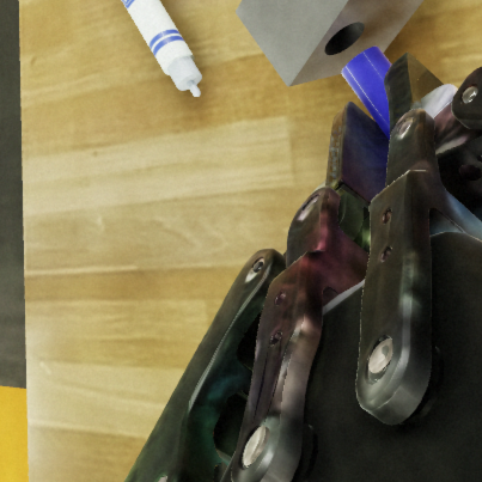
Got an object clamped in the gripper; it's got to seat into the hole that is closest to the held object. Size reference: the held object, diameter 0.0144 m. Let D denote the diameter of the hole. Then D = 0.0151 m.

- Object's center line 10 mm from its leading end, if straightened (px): [378, 83]
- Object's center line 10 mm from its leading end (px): [378, 85]
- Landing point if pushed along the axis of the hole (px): [346, 42]
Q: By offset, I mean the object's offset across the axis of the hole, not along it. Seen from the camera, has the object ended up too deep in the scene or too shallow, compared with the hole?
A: Too deep
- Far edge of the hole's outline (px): [350, 46]
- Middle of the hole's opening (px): [344, 38]
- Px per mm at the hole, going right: 3.2
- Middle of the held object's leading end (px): [359, 60]
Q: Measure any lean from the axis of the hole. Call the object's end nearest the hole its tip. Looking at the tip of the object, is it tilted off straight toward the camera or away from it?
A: Toward
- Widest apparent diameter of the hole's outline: 48 px
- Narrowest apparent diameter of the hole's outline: 19 px
